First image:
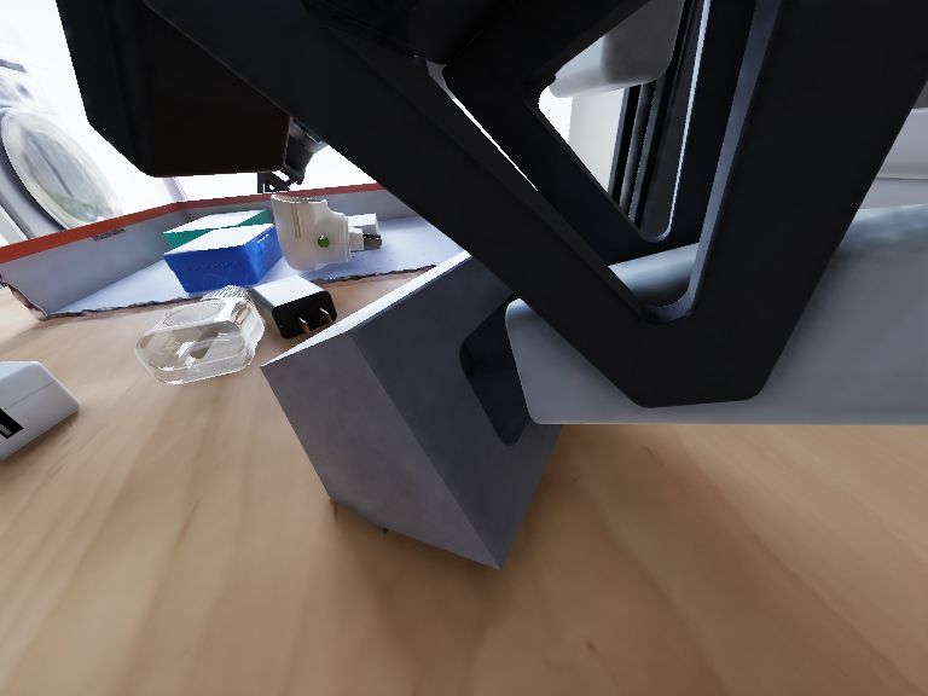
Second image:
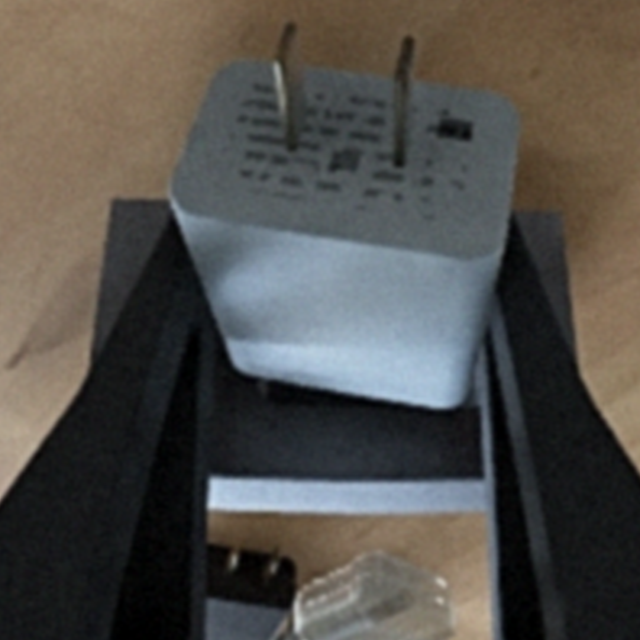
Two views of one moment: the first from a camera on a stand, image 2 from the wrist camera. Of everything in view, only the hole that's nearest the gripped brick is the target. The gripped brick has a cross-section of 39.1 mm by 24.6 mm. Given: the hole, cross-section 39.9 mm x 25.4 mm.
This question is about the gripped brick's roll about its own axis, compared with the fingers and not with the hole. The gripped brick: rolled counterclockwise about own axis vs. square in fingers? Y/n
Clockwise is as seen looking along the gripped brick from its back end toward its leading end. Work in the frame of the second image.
no
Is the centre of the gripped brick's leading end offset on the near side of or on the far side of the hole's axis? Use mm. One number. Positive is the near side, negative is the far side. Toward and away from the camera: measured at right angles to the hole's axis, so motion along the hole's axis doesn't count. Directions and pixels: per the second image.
+0.9
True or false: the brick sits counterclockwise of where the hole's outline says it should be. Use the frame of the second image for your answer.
False.
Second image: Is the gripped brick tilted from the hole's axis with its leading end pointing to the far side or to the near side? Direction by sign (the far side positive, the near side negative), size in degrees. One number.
-4.4
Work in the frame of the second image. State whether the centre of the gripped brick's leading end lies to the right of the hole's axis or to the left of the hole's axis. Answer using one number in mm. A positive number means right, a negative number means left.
-3.2
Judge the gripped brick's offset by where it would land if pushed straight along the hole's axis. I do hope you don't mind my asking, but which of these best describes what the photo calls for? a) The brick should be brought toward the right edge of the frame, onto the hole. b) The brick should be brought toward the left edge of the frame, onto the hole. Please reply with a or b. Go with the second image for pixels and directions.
a
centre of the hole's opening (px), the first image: (521, 353)
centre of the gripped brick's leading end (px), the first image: (546, 341)
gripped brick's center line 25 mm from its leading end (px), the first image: (675, 322)
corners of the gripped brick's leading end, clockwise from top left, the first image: (497, 307), (557, 278), (576, 361), (531, 432)
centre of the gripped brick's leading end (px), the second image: (358, 325)
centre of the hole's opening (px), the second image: (376, 335)
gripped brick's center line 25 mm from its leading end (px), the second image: (353, 248)
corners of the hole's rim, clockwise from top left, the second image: (262, 264), (487, 269), (496, 406), (255, 404)
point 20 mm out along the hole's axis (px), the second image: (386, 291)
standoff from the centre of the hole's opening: 5.5 mm
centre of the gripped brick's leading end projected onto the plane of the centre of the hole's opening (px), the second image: (356, 336)
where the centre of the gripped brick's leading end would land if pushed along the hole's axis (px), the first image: (526, 345)
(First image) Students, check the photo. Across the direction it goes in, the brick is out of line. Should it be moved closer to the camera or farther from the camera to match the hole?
Closer
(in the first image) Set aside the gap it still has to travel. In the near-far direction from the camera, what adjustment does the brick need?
Move it nearer the camera.
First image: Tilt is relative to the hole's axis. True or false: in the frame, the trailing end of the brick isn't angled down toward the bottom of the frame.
False
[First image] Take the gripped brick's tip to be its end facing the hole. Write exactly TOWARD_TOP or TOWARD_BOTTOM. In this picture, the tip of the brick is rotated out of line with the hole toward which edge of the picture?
TOWARD_TOP
